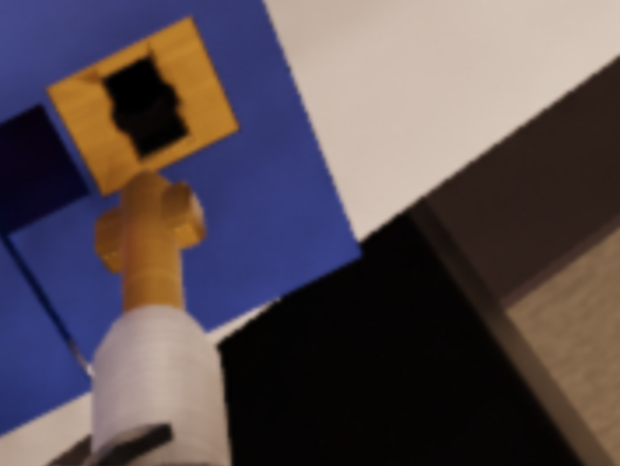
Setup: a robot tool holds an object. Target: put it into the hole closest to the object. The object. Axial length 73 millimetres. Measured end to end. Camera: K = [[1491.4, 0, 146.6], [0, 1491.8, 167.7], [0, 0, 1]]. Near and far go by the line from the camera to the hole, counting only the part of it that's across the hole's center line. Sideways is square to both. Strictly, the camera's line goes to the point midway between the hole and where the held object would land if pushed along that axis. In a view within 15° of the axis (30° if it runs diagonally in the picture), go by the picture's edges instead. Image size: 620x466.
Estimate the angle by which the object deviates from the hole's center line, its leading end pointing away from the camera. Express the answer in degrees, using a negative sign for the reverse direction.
+6
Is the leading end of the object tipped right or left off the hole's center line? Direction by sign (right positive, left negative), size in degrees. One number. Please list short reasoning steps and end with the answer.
Leading end at [146, 179]
30 mm back along its center line: [156, 375]
If it were straight, that would be at [239, 369]
The difference has a component of 76.5 px left
At about 10.76 px/mm, that's 76.5 / 10.76 = 7.1 mm
Its back end leans asin(7.1 / 30) = 14° that way, so its leading end points right
=> +14
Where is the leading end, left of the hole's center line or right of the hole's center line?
Left
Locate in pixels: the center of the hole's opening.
[146, 110]
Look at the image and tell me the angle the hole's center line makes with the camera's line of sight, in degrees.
39 degrees
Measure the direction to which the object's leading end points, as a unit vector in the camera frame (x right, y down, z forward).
[-0.03, -0.60, 0.80]
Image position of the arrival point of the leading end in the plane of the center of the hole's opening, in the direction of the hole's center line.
[122, 128]
